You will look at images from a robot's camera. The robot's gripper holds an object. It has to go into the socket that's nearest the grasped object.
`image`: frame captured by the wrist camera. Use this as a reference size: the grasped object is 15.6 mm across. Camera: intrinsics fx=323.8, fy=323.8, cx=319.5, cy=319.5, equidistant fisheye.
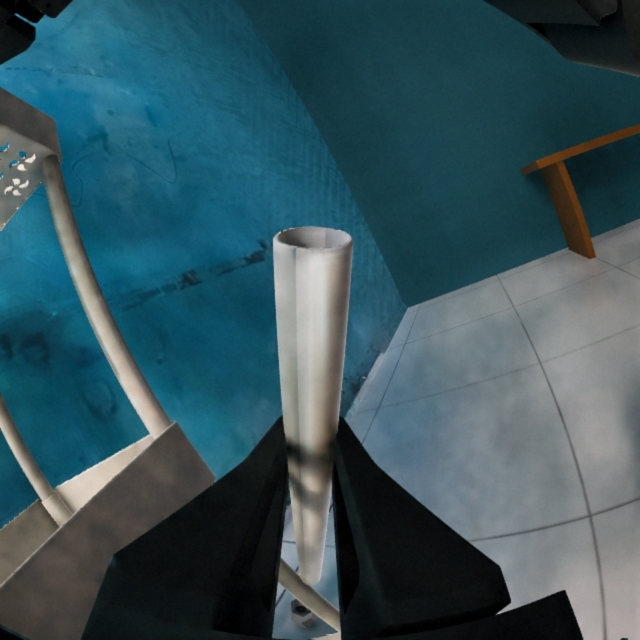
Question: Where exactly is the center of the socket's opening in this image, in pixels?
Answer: [301, 606]
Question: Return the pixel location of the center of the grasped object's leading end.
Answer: [310, 576]
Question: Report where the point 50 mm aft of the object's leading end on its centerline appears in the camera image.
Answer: [310, 560]
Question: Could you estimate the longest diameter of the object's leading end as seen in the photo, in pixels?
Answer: 21 px
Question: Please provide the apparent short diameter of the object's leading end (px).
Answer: 18 px
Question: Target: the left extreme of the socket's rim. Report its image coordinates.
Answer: [294, 606]
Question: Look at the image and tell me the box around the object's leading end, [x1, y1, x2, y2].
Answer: [300, 567, 320, 585]
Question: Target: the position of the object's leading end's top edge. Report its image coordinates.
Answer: [310, 567]
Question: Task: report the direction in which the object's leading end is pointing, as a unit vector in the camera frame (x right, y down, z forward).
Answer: [-0.02, 0.85, 0.53]
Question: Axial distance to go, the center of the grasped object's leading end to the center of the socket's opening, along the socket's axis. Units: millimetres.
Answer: Unclear from nearly end-on: roughly 117 to 159 mm. A side view would help.
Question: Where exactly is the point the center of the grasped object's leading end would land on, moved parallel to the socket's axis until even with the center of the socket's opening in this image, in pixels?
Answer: [301, 613]
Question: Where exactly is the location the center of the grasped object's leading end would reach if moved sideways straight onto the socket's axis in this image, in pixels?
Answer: [310, 566]
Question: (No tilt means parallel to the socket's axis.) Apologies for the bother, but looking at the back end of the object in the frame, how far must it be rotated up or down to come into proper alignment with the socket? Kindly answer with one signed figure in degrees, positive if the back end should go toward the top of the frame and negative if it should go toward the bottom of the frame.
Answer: +6°
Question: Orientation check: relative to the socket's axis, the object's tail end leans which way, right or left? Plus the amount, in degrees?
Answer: left, 4°
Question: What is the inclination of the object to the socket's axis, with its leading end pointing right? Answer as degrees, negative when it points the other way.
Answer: 4
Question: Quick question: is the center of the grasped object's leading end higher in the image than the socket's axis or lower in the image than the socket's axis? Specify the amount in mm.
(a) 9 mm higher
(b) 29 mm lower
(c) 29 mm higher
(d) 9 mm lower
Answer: d
